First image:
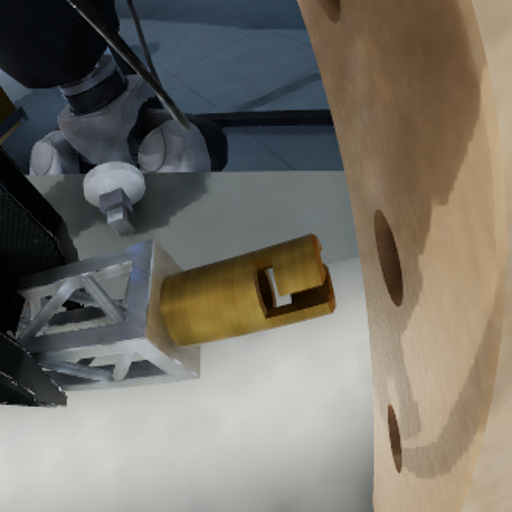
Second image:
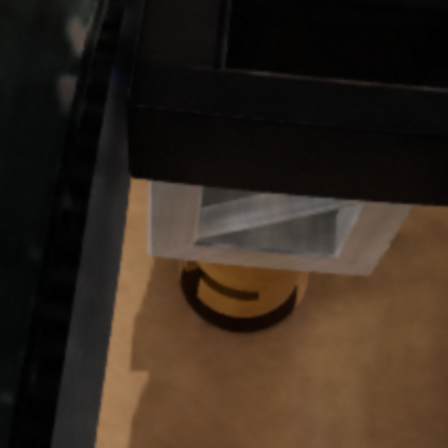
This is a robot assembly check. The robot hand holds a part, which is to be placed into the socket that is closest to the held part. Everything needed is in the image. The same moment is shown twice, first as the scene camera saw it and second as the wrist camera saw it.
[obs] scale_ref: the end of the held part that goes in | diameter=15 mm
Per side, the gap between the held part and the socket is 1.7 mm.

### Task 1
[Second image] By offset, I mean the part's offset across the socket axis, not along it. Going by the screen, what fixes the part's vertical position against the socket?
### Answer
Bring it higher
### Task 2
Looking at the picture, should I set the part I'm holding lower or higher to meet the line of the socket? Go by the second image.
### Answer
higher
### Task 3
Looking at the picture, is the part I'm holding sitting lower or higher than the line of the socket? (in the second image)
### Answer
lower
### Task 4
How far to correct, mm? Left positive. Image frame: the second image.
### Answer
-1 mm
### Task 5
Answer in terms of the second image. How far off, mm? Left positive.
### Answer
1 mm
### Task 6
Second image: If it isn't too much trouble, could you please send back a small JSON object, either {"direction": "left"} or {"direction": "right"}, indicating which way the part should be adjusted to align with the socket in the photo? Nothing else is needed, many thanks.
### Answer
{"direction": "right"}
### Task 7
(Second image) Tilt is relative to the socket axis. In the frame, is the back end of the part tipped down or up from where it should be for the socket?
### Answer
up
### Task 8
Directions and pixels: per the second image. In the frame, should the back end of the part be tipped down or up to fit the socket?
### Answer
down
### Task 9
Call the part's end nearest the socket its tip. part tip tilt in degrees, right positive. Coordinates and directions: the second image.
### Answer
-2.0
